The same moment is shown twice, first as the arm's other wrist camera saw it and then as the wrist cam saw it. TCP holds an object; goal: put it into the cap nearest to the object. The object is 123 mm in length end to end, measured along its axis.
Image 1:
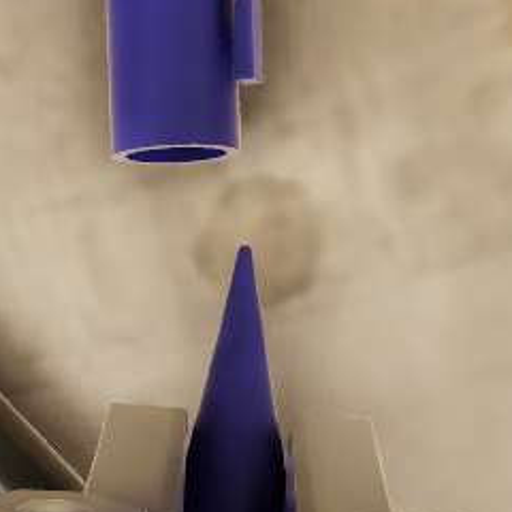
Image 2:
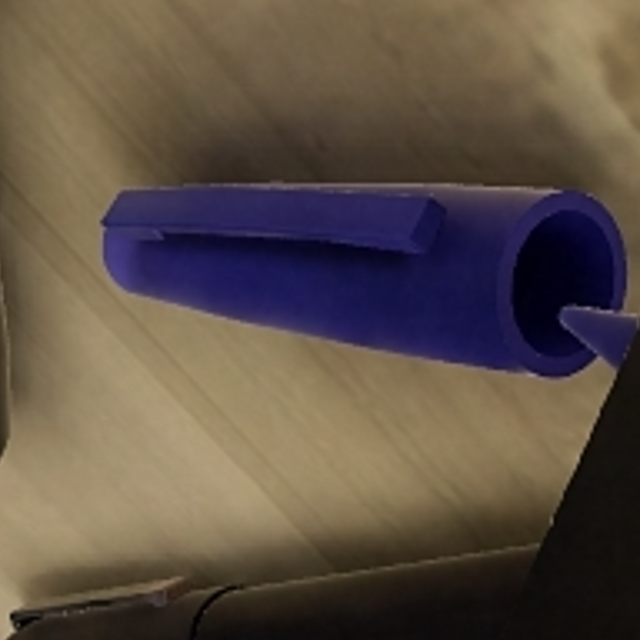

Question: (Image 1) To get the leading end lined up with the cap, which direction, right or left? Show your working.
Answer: Leading end at (245, 246), cap at (176, 155)
Gap along the axis ≈ 9.3 mm
Pushed straight in, it lands at (240, 139)
Its miss has a component of 64.8 px right
Scale that way ≈ 11.29 px/mm
Offset = 64.8 / 11.29 = 5.7 mm
Final answer: Left
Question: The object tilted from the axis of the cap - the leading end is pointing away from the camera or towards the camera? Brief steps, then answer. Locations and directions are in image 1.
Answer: If it were straight, the object would be seen about 84° from end-on
It's seen about 73° from end-on
Its rear end leans 84 - 73 = 11° towards the camera, so its leading end points away from the camera
Final answer: Away
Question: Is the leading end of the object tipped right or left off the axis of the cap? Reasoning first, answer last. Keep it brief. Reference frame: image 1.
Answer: Leading end at (245, 246)
20 mm back along its center line: (234, 475)
If it were straight, that would be at (255, 479)
The difference has a component of 21.3 px left
At about 11.87 px/mm, that's 21.3 / 11.87 = 1.8 mm
Its rear end leans asin(1.8 / 20) = 5° that way, so its leading end points right
Final answer: Right
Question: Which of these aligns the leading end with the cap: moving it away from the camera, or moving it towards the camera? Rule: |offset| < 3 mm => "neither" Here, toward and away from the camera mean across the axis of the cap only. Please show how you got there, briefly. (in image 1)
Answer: Image 1: leading end at (245, 246), cap at (176, 155)
Image 2: leading end at (564, 314), cap at (565, 283)
Let g be the gap along the axis, d the offset away from image 1's camera, and s the offset to the right in image 1
s ≈ 5.7 mm
In image 1 it looks 8.1 mm out along the axis: 0.99 g + 0.15 d = 8.1
In image 2 it looks 1.6 mm across the axis (down is positive): -0.73 d - 0.68 s = 1.6
Solving: g = 9.3 mm, d = -7.5 mm
Final answer: Away
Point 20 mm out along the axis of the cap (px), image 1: (185, 375)
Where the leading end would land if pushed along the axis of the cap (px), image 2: (449, 300)
